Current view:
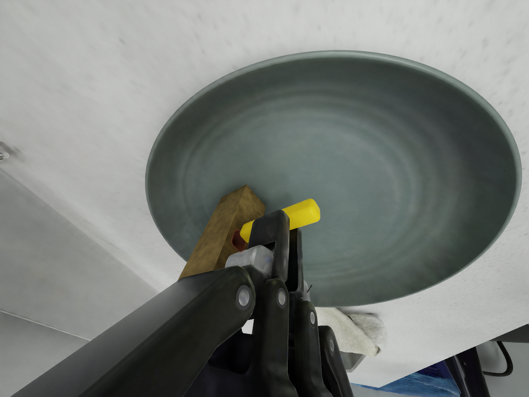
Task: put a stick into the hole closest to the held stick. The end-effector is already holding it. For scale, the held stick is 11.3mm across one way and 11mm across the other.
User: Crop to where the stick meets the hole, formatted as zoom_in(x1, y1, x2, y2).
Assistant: zoom_in(190, 180, 290, 280)
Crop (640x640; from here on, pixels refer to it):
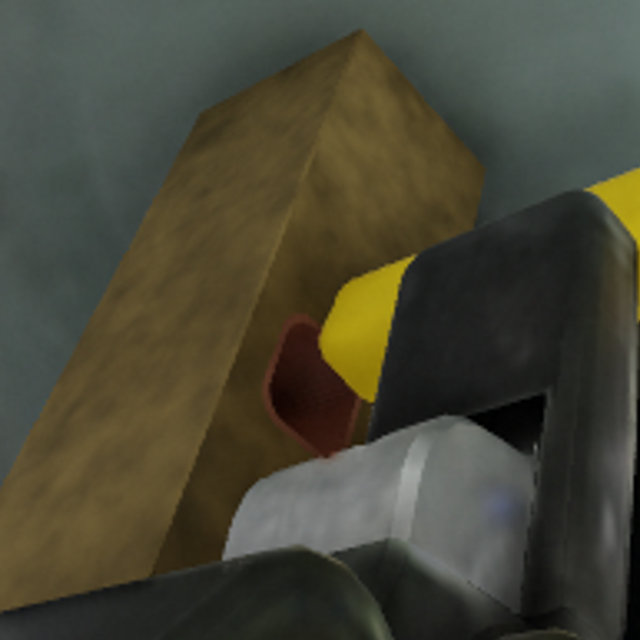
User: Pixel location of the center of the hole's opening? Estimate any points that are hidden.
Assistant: x=315, y=387
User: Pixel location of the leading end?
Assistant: x=349, y=346
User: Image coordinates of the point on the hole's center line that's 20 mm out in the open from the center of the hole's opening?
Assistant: x=469, y=335
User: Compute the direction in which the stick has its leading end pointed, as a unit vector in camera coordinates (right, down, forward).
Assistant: [-0.80, 0.36, 0.48]
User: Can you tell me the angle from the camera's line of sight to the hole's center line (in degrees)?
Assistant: 49.7
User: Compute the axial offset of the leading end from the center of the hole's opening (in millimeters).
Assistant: 3
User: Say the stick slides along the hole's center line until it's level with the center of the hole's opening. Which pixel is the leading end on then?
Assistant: x=330, y=353
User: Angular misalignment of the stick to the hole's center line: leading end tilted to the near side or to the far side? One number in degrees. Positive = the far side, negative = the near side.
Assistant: 0.9
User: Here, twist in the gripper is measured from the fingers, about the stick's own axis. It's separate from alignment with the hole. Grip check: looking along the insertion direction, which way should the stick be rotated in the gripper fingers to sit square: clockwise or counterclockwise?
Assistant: Counterclockwise
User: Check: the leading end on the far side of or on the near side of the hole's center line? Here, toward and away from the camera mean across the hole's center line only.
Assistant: Far side
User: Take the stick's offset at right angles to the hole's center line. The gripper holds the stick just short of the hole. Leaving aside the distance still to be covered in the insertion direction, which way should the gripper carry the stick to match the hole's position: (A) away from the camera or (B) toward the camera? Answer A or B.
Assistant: B
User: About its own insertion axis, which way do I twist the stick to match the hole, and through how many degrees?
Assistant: Counterclockwise, through 5.3 degrees.
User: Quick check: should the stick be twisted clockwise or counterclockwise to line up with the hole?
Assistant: counterclockwise
